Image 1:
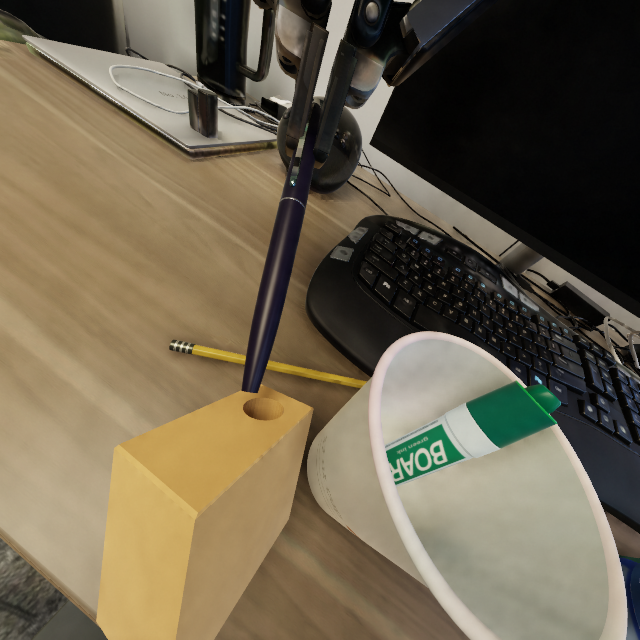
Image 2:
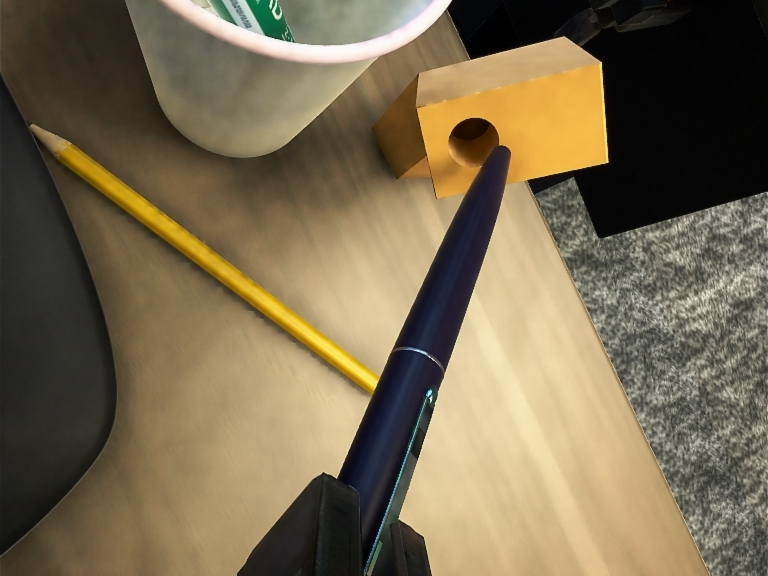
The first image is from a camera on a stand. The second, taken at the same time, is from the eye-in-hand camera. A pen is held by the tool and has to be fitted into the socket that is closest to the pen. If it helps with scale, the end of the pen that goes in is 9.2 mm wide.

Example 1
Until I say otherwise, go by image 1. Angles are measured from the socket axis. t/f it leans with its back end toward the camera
false

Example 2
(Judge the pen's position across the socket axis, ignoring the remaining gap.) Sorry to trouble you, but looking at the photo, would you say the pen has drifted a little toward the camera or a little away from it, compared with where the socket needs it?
toward

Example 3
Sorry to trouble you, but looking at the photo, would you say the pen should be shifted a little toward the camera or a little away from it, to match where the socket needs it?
away

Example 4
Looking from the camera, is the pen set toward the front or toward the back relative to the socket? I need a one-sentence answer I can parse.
It is set toward the front.

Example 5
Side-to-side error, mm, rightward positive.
-5.5 mm

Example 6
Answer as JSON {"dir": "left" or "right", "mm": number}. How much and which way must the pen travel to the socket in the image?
{"dir": "right", "mm": 5.5}

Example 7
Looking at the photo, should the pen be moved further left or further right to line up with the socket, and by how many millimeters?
Further right, 5.5 mm

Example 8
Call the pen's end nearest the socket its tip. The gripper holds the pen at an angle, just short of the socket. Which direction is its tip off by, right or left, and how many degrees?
Left, 2 degrees
